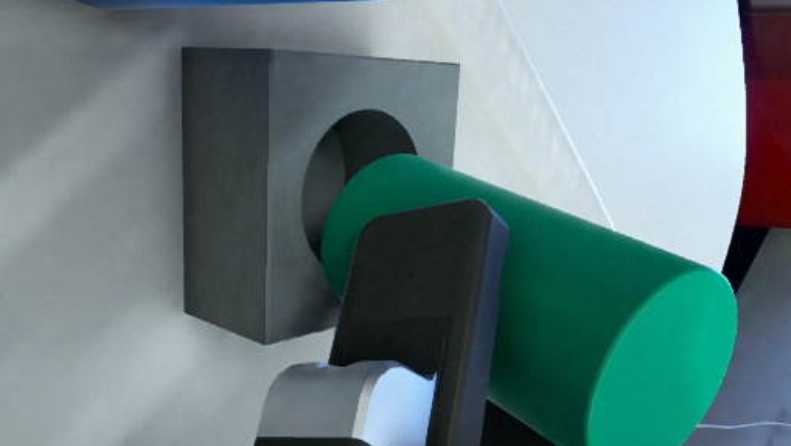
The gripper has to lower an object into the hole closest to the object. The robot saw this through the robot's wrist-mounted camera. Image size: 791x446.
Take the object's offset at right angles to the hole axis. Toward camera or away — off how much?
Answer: 1.8 mm away from the camera.
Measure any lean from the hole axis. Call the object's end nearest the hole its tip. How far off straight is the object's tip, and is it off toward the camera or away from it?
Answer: 7.9°, away from the camera
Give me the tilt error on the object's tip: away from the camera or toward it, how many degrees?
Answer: Away from the camera, 7.9°
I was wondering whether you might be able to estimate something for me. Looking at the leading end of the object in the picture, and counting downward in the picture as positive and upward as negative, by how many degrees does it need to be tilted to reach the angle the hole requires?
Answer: +9.6°
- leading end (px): (389, 233)
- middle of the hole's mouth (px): (365, 195)
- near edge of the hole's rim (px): (303, 181)
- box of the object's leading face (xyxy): [319, 153, 452, 310]
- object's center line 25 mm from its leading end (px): (484, 283)
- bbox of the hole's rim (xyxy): [301, 109, 421, 278]
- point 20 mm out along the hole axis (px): (451, 211)
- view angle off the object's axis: 41.7°
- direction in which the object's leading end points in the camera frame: [-0.58, -0.35, 0.73]
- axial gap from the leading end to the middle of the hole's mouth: 6.0 mm
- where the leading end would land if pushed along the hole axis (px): (365, 228)
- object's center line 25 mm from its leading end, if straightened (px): (504, 259)
